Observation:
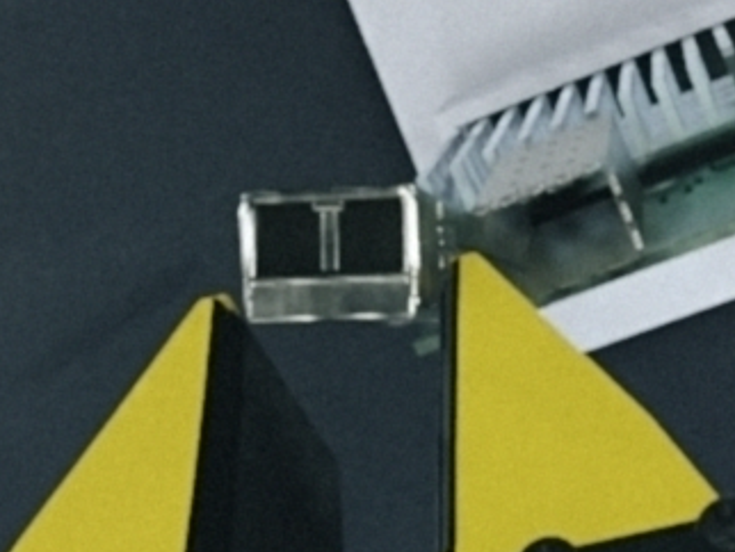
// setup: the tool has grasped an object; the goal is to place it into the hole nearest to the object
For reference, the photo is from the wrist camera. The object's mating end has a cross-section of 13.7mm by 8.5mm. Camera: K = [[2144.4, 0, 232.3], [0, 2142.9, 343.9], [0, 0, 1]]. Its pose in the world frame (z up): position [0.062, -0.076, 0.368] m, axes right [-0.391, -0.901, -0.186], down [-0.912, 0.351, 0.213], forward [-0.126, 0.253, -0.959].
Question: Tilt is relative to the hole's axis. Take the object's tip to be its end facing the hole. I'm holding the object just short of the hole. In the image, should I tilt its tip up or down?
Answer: Up
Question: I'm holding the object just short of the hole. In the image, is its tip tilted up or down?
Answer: Down
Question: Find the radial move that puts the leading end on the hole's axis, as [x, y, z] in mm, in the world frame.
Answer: [0.3, -9.9, 0.0]
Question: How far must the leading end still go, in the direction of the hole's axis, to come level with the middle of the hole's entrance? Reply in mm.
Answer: Hard to tell when looking along the axis: about 0 to 18 mm. A side view would help.
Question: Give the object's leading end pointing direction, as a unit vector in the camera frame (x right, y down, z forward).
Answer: [0.28, 0.02, 0.96]
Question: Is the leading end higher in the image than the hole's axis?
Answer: No
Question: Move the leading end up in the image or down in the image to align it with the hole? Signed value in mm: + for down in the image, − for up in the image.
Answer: -4.2
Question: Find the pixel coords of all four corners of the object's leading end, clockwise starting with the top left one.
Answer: (393, 243), (529, 237), (531, 323), (395, 327)
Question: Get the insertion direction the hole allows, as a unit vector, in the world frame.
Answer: [0.00, 0.00, -1.00]
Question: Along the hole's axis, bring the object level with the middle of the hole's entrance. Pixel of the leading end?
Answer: (465, 276)
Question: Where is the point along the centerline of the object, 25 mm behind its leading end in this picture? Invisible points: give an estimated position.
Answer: (412, 268)
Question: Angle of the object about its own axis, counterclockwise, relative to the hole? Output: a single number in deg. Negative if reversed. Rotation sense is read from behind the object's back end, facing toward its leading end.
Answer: -19.0
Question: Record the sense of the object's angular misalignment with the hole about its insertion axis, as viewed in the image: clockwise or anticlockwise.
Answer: clockwise
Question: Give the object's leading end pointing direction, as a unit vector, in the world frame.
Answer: [-0.25, 0.00, -0.97]
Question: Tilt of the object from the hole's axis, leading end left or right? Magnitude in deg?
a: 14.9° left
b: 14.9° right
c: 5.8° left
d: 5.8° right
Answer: d
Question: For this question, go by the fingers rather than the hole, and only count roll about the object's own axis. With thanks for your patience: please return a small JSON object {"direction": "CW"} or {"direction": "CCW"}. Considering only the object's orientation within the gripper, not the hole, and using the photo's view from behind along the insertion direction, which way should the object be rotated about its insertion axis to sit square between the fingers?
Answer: {"direction": "CCW"}
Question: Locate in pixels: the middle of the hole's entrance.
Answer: (555, 237)
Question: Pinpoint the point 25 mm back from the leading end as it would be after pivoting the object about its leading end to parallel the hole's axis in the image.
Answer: (438, 335)
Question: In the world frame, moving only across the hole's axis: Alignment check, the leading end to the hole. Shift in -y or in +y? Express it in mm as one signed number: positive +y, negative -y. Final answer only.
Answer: -9.9
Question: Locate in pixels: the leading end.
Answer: (462, 282)
